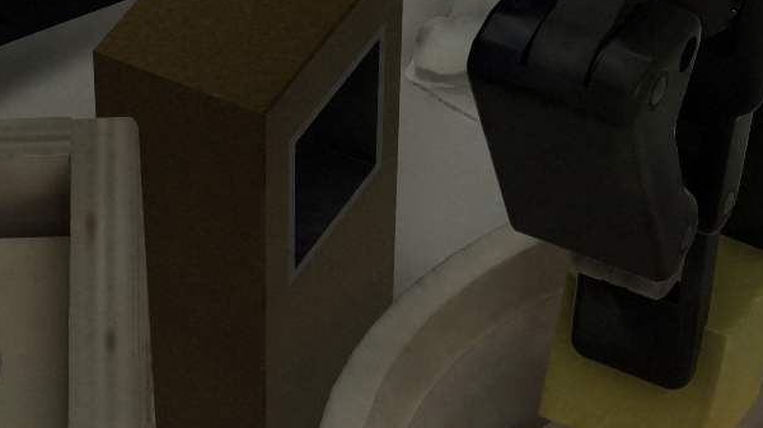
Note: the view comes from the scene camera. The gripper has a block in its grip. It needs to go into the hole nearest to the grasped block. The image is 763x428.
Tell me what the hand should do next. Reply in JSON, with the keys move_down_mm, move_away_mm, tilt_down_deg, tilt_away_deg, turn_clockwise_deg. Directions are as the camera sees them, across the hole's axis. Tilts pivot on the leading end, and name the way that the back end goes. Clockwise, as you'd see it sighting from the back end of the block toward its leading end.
{"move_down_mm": -9.6, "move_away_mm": 10.1, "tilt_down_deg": 0, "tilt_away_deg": 0, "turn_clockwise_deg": -15}
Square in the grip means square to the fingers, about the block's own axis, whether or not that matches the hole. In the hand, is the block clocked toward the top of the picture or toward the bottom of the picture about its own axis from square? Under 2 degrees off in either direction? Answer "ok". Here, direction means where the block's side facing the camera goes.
Up
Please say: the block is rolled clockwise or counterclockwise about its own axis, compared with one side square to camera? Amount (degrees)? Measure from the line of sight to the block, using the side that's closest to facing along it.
Counterclockwise, 33 degrees
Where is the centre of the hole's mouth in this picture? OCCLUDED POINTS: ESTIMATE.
(337, 154)
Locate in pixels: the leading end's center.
(585, 306)
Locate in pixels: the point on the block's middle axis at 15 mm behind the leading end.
(664, 337)
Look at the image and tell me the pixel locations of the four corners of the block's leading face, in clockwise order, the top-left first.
(634, 198), (604, 339), (536, 416), (565, 271)
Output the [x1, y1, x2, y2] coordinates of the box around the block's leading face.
[536, 198, 634, 416]
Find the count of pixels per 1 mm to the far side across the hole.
1.8
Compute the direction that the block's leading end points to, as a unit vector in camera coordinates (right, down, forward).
[-0.88, -0.35, 0.34]
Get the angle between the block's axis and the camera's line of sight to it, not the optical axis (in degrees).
75 degrees
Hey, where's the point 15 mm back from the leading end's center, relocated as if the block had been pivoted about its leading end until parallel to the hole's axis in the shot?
(664, 337)
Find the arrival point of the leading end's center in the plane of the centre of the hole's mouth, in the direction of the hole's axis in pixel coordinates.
(300, 197)
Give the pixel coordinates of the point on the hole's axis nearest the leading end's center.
(619, 261)
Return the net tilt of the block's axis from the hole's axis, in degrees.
0 degrees
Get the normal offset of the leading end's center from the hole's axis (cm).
1.39 cm
